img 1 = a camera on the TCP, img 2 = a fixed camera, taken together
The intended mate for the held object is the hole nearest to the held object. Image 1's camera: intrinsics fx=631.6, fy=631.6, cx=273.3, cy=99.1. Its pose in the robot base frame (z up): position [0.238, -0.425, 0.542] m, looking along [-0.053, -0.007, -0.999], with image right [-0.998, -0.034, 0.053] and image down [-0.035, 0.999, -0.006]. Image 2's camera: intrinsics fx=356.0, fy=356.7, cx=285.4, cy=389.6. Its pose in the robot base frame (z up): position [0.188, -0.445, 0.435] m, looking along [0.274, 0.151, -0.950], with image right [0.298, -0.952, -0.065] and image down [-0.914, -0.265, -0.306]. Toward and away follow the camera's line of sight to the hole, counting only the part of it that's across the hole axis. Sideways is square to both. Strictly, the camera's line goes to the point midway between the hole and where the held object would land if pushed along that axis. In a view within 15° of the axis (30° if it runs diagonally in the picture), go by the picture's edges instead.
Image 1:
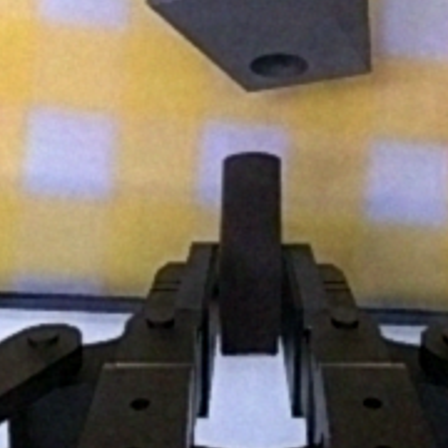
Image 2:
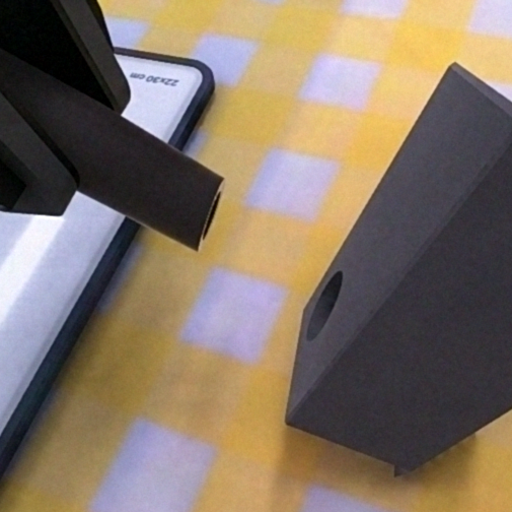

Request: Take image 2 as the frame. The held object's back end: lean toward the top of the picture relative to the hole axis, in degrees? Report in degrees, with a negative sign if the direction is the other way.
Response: 2
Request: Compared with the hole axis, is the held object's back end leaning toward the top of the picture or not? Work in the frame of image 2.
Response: yes
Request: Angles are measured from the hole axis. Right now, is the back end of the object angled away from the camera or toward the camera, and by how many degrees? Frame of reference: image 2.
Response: Toward the camera, 5 degrees
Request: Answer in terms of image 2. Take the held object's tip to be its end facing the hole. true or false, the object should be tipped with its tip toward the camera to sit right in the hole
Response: true
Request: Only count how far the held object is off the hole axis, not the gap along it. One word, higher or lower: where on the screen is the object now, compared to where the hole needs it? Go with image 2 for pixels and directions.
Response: higher
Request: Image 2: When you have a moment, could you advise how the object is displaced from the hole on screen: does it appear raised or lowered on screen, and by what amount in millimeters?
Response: Raised, 7 mm
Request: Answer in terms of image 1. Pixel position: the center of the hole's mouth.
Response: (278, 66)
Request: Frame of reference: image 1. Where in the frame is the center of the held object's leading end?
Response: (251, 160)
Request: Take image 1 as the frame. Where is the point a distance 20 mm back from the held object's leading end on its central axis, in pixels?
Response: (250, 236)
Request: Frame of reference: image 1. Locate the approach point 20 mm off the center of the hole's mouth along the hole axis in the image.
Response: (278, 134)
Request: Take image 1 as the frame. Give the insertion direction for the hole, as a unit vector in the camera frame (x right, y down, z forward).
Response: [0.01, -0.92, 0.39]
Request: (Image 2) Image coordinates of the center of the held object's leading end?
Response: (213, 216)
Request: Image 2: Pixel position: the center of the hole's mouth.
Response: (323, 306)
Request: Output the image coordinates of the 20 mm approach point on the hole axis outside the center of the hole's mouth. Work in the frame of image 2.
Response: (237, 265)
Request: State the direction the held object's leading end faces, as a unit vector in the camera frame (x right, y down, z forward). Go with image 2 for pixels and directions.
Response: [0.88, 0.36, 0.31]
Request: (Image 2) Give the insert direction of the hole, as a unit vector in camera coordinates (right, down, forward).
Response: [0.91, 0.36, 0.22]
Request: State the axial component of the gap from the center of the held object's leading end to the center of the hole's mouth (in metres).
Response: 0.028
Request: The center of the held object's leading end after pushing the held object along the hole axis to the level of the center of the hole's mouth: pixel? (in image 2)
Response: (334, 276)
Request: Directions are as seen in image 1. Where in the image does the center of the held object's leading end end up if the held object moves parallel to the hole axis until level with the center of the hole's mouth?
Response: (254, 63)
